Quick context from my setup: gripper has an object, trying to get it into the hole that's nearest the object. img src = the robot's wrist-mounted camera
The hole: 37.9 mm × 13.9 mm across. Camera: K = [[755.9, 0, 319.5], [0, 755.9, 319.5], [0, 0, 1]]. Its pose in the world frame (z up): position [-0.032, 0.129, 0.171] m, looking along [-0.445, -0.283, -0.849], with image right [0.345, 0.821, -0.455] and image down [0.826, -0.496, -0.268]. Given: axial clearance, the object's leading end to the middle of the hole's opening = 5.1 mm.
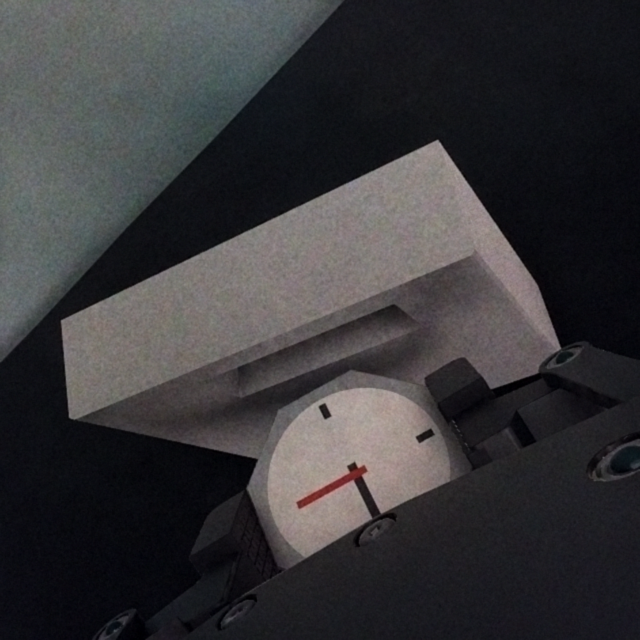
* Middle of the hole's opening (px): (310, 355)
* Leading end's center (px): (323, 402)
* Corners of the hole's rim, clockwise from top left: (197, 383), (394, 303), (424, 326), (241, 397)
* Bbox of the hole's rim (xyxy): [197, 303, 424, 397]
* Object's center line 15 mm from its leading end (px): (357, 470)
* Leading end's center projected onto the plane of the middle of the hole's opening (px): (318, 376)
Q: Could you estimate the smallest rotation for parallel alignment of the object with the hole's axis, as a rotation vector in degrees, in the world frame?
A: [1, 7, -16]
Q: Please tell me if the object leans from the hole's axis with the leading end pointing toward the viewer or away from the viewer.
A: Away
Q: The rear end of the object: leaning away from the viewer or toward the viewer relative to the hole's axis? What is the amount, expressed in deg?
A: 13 deg toward
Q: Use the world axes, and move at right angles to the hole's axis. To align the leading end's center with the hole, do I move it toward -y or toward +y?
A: +y
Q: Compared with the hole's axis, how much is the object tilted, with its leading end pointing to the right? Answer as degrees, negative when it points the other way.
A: -12
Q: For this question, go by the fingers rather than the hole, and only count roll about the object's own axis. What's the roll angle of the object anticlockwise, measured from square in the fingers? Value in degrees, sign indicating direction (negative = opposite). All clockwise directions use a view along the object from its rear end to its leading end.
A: -5
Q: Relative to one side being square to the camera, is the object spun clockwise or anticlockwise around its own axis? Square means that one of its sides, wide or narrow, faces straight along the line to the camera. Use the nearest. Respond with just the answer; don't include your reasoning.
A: Anticlockwise
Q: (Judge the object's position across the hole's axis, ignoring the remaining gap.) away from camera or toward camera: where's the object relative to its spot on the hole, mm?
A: away from camera, 12.0 mm
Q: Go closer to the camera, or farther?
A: Closer.
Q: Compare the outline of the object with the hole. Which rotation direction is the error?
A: Clockwise
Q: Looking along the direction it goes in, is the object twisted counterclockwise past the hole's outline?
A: No.
